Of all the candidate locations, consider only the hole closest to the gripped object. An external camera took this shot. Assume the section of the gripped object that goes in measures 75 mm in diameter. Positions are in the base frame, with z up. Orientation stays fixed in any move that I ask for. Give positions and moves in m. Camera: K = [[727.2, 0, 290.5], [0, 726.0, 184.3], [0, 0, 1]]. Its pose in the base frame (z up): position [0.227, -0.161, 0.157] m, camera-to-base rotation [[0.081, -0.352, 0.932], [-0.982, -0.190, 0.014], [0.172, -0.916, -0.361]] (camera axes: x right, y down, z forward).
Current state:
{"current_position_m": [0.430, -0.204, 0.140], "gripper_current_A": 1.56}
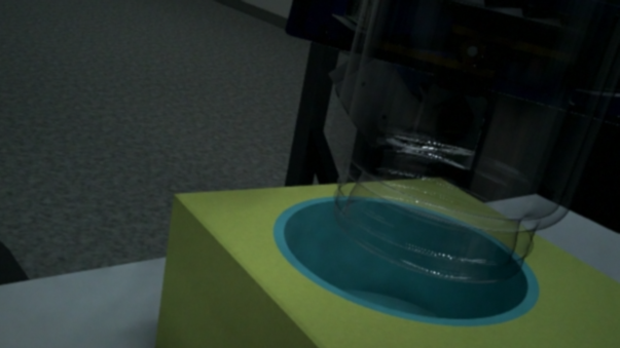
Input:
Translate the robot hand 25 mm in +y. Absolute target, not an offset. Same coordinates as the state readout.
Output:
[0.430, -0.179, 0.140]
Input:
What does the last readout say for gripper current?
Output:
1.56 A
